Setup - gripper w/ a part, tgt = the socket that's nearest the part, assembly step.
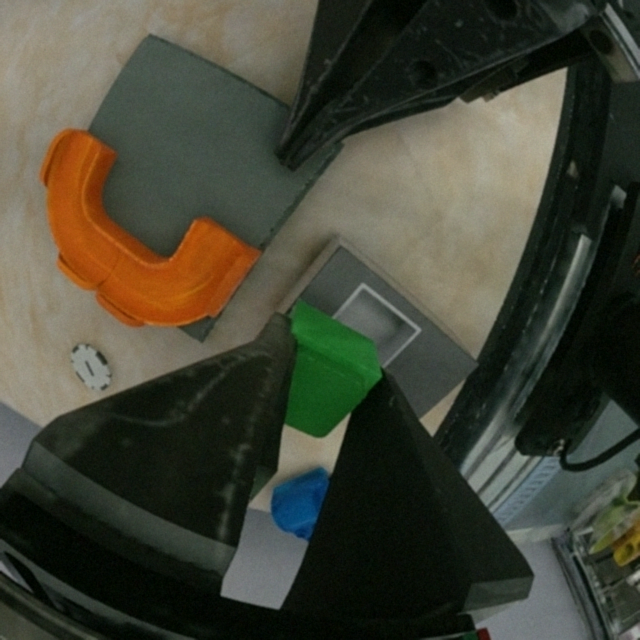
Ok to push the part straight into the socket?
Not yet. Swing the part's back end 4.5° nearer to the camera, pivoting on its leading end. Turn it 6.3° clockwise, as seen from its back end. Move the part 20.3 mm to the right and 6.6 mm further from the camera. Then push it straight in.

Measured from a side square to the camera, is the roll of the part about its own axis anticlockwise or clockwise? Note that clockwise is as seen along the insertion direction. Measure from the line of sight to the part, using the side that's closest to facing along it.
clockwise
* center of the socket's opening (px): (365, 337)
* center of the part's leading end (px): (313, 353)
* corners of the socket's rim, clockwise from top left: (363, 286), (417, 330), (366, 381), (312, 344)
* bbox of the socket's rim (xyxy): [312, 286, 417, 381]
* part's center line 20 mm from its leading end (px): (309, 391)
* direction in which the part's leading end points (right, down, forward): [0.04, -0.47, 0.88]
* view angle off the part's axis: 34.2°
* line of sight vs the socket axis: 27.2°
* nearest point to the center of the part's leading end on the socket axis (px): (371, 365)
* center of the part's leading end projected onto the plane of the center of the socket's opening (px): (315, 327)
